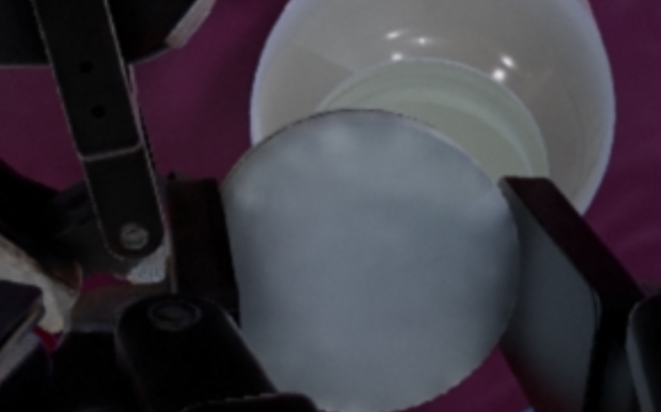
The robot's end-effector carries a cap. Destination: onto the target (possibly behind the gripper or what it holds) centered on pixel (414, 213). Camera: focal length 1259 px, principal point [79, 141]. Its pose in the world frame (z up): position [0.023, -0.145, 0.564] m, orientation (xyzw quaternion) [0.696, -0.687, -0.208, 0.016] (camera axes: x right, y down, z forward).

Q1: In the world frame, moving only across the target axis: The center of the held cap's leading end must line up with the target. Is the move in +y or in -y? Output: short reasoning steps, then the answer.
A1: Move right ≈ 8.0 mm, along [-0.07, -1.00, 0.00]
Move away from the camera ≈ 2.8 mm, along [-1.00, 0.07, 0.00]
y: 8.0 × -1.0 + 2.8 × 0.07 = -7.8 mm
Answer: -y
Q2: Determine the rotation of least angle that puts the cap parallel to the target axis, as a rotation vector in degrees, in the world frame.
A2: [-12, -6, 0]
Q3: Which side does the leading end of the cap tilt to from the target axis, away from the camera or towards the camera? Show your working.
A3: Leading end at [351, 248]
10 mm back along its center line: [363, 272]
If it were straight, that would be at [346, 279]
The difference has a component of 8.3 px towards the camera
At about 7.19 px/mm, that's 8.3 / 7.19 = 1.2 mm
Its rear end leans asin(1.2 / 10) = 7° that way, so its leading end points away from the camera
Answer: away
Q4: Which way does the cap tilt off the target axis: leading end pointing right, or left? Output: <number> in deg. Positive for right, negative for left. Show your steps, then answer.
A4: Leading end at [351, 248]
10 mm back along its center line: [363, 272]
If it were straight, that would be at [346, 279]
The difference has a component of 16.0 px right
At about 8.07 px/mm, that's 16.0 / 8.07 = 2.0 mm
Its rear end leans asin(2.0 / 10) = 12° that way, so its leading end points left
Answer: -12
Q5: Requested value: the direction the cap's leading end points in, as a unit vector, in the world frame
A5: [-0.10, 0.21, -0.97]
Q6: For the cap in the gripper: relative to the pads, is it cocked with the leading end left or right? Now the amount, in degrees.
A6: right, 2°
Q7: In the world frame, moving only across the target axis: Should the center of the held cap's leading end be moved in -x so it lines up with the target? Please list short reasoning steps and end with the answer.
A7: Move right ≈ 8.0 mm, along [-0.07, -1.00, 0.00]
Move away from the camera ≈ 2.8 mm, along [-1.00, 0.07, 0.00]
x: 8.0 × -0.07 + 2.8 × -1.0 = -3.4 mm
Answer: yes
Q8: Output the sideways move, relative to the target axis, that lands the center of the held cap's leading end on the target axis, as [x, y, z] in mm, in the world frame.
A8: [-3.4, -7.8, 0.0]
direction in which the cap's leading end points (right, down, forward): [0.06, -0.21, 0.97]
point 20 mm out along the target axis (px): [411, 265]
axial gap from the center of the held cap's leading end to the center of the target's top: 23.5 mm
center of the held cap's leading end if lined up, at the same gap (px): [410, 276]
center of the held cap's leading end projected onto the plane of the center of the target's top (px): [362, 188]
